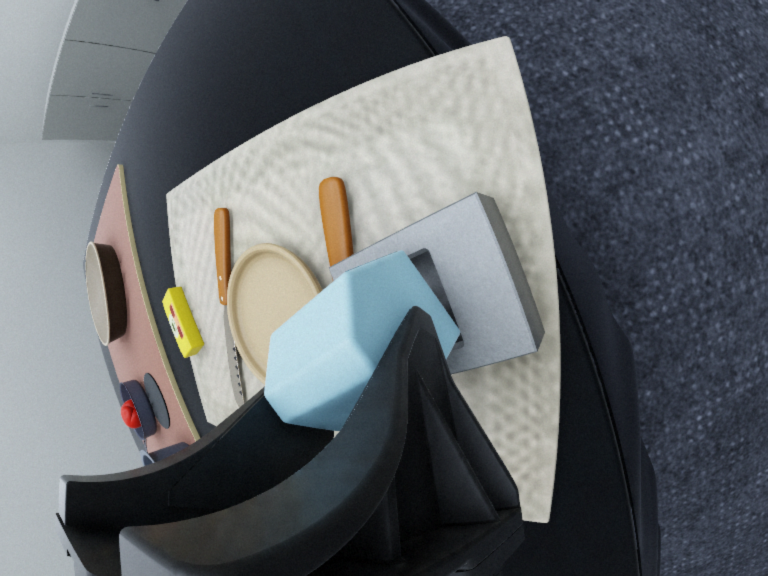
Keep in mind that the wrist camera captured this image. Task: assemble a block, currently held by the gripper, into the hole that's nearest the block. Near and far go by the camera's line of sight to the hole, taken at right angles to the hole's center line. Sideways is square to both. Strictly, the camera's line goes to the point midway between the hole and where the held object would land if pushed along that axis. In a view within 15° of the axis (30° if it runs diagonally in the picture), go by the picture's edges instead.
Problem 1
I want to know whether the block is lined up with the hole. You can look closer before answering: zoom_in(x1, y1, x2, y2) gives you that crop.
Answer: zoom_in(200, 120, 490, 410)
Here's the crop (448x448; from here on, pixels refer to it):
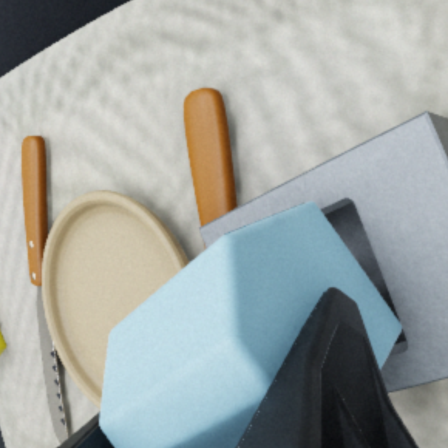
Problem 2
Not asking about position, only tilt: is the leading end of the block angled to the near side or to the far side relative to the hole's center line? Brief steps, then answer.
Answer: Leading end at x=303, y=301
50 mm back along its center line: x=229, y=364
If it were straight, that would be at x=200, y=346
The difference has a component of 16.6 px to the near side
At about 3.0 px/mm, that's 16.6 / 3.0 = 5.5 mm
Its rear end leans asin(5.5 / 50) = 6° that way, so its leading end points to the far side
Answer: Far side
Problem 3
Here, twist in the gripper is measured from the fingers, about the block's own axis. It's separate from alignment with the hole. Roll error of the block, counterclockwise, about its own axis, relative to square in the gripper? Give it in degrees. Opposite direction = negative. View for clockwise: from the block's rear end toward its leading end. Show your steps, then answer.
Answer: Across its leading end, its midline runs from x=259, y=239 to x=346, y=362
Square in the fingers, that would run from x=272, y=232 to x=333, y=368
So it's rolled about 13° counterclockwise
Answer: 13
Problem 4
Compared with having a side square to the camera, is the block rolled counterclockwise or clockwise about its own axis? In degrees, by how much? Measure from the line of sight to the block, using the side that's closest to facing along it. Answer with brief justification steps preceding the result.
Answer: Across its leading end, its midline runs from x=259, y=239 to x=346, y=362
Square to the camera, that would run from x=254, y=244 to x=352, y=358
So it's rolled about 6° clockwise
Answer: Clockwise, 6 deg
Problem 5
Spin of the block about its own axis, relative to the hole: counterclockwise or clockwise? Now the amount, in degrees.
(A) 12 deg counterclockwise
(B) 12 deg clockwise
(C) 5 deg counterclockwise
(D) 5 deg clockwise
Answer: A
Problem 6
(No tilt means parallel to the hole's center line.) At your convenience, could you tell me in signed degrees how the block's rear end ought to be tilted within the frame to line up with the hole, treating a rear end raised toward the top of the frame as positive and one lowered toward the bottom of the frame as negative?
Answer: +8°
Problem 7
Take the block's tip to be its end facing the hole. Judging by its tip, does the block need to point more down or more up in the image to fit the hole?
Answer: down
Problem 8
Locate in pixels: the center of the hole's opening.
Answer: x=316, y=296
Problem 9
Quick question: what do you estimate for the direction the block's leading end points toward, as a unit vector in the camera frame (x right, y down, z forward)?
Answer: [0.38, -0.23, 0.89]
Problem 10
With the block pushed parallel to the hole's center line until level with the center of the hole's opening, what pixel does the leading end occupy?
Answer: x=315, y=296
